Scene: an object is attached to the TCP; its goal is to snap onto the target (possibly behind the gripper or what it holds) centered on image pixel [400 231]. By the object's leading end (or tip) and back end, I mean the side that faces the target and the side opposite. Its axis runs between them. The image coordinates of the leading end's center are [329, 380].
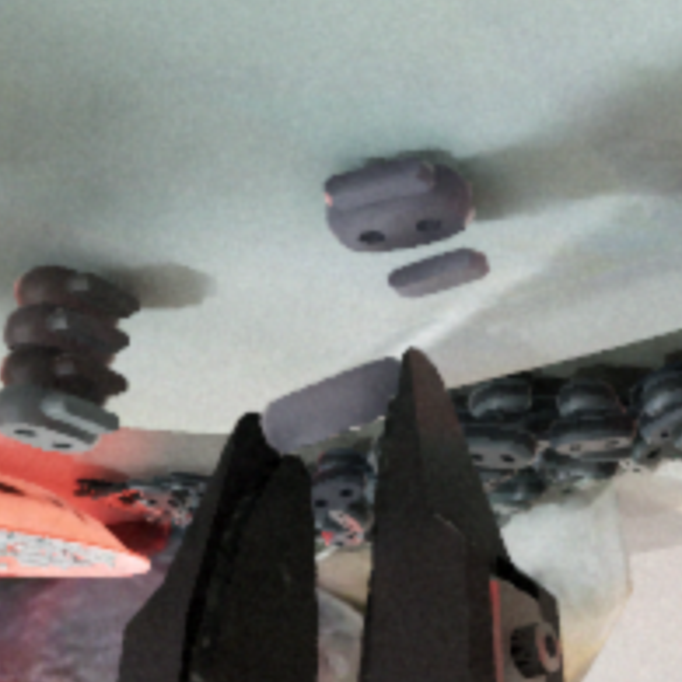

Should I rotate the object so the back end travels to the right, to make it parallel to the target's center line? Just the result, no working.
No
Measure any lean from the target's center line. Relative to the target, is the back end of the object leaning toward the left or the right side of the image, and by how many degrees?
Toward the right side, 19 degrees
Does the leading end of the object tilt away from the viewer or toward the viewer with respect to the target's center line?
Toward
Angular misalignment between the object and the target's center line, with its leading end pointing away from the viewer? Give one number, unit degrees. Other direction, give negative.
-15
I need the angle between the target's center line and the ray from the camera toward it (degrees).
63
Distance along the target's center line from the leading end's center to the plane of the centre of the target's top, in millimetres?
23.0 mm
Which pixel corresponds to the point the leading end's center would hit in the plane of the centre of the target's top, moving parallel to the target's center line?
[327, 229]
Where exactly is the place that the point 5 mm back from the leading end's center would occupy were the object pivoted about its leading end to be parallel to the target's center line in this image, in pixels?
[329, 416]
